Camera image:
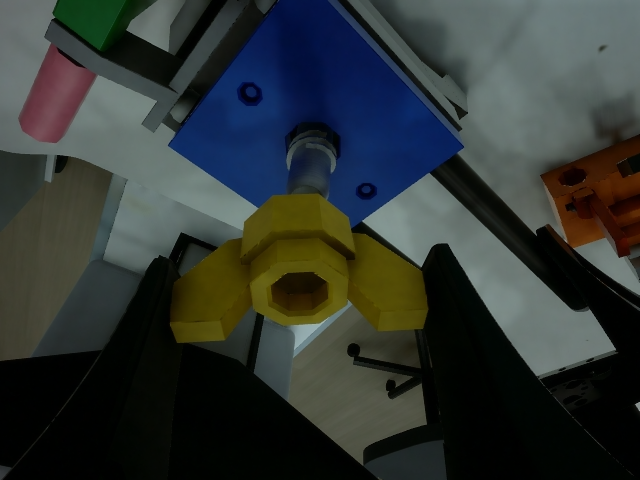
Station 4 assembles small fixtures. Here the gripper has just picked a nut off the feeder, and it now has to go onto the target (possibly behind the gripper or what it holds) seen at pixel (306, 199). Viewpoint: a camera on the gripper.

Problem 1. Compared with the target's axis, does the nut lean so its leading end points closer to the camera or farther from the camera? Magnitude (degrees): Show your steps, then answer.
If it were straight, the nut would be seen about 44° from end-on
It's seen about 40° from end-on
Its rear end leans 44 - 40 = 4° closer to the camera, so its leading end points farther from the camera
=> 4° farther
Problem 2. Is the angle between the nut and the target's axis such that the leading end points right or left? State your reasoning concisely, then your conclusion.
Leading end at [297, 234]
30 mm back along its center line: [300, 303]
If it were straight, that would be at [287, 306]
The difference has a component of 12.8 px right
At about 3.52 px/mm, that's 12.8 / 3.52 = 3.6 mm
Its rear end leans asin(3.6 / 30) = 7° that way, so its leading end points left
=> left
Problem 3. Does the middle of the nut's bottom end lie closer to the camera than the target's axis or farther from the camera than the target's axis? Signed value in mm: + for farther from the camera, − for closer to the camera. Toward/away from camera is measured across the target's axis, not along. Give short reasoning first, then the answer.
Leading end at [297, 234], target at [306, 199]
Gap along the axis ≈ 15.8 mm
Pushed straight on, it lands at [301, 205]
Its miss has a component of 7.0 px farther from the camera
Scale that way ≈ 2.14 px/mm
Offset = 7.0 / 2.14 = 3.3 mm
=> 3.3
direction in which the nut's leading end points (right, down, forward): [-0.07, -0.66, 0.75]
